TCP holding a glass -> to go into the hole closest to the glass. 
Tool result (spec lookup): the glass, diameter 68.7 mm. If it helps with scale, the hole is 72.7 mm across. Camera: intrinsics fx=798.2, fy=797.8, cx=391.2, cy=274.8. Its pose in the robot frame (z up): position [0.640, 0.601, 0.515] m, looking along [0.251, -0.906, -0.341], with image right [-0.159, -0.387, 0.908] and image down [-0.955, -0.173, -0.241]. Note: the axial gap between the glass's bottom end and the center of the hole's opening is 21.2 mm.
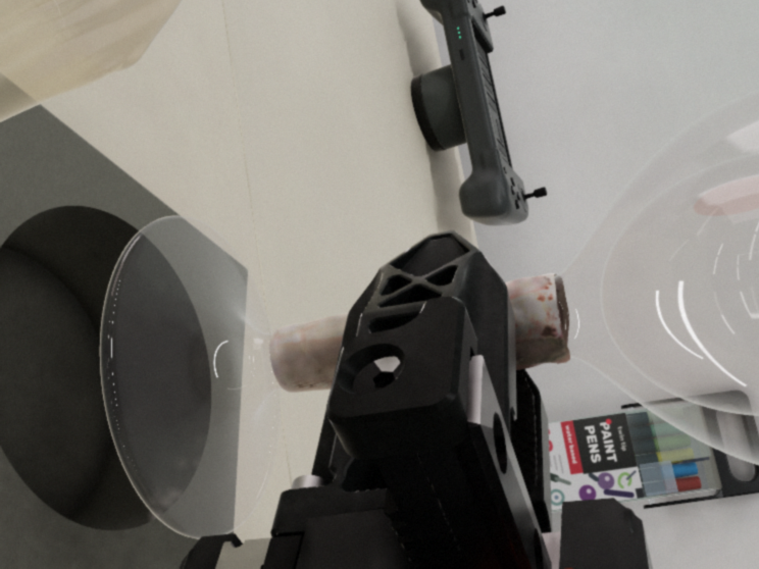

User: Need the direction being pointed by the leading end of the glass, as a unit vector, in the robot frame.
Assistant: [0.06, 0.08, -1.00]

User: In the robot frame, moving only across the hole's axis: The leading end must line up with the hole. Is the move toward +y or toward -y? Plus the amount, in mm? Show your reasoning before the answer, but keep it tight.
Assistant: Move toward the bottom of the picture ≈ -7.0 mm, along [-0.97, -0.22, 0.00]
Move away from the viewer ≈ -0.7 mm, along [0.22, -0.97, 0.00]
y: -7.0 × -0.22 + -0.7 × -0.97 = 2.2 mm
=> +y, 2.2 mm

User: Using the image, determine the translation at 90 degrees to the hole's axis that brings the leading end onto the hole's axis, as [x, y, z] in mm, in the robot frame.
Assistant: [6.7, 2.2, 0.0]

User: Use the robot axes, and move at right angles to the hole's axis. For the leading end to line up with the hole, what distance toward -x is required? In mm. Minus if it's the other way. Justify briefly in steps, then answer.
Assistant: Move toward the bottom of the picture ≈ -7.0 mm, along [-0.97, -0.22, 0.00]
Move away from the viewer ≈ -0.7 mm, along [0.22, -0.97, 0.00]
x: -7.0 × -0.97 + -0.7 × 0.22 = 6.6 mm
=> -6.6

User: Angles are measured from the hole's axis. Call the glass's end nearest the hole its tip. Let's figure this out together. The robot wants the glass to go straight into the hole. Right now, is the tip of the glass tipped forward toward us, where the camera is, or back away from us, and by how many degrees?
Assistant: Forward toward us, 4 degrees.

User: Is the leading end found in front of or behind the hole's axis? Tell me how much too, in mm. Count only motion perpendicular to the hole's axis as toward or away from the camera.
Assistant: behind, 0.7 mm

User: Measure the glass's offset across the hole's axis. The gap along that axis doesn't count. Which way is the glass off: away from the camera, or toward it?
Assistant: away
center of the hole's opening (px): [114, 362]
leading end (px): [201, 373]
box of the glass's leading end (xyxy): [97, 217, 273, 540]
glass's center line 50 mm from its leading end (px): [422, 338]
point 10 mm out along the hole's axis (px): [150, 352]
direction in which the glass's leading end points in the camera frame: [-0.94, 0.17, 0.28]
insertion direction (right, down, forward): [-0.91, 0.24, 0.34]
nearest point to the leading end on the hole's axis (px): [192, 341]
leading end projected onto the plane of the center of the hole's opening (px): [123, 391]
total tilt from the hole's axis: 6°
